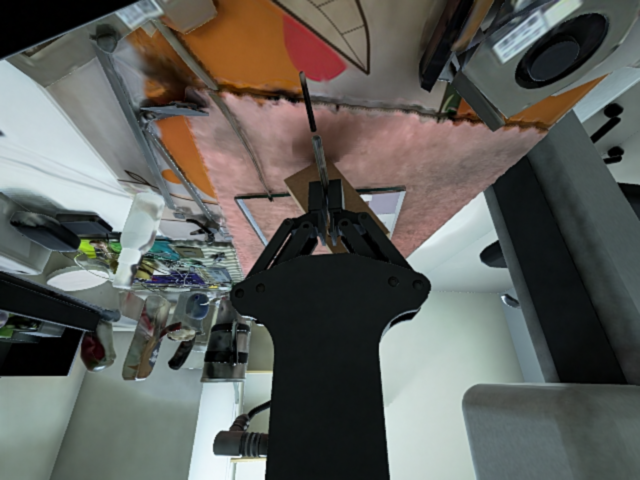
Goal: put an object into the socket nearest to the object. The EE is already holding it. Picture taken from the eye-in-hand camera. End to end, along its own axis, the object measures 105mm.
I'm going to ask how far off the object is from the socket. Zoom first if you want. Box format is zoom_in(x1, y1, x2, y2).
zoom_in(300, 190, 400, 290)
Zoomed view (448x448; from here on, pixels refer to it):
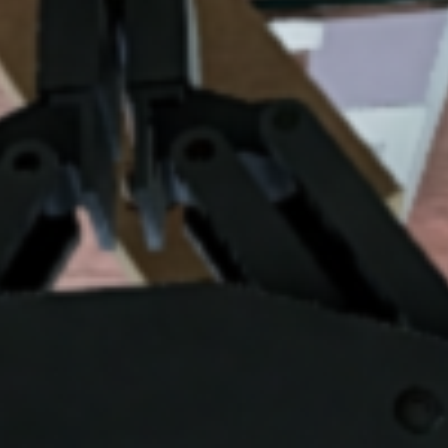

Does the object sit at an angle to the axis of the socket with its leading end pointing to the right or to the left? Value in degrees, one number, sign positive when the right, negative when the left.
0

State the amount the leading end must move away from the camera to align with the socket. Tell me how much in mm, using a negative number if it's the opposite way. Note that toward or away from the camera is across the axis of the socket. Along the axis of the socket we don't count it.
+14.6

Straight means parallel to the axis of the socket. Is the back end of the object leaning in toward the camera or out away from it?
away

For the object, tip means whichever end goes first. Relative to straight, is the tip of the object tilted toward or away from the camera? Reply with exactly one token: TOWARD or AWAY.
TOWARD
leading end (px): (153, 188)
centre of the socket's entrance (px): (152, 183)
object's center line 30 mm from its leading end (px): (126, 57)
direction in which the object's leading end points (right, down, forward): [0.16, 0.57, 0.80]
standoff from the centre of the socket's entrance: 25.1 mm
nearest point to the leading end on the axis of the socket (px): (137, 110)
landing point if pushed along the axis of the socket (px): (166, 255)
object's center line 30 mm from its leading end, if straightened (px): (131, 85)
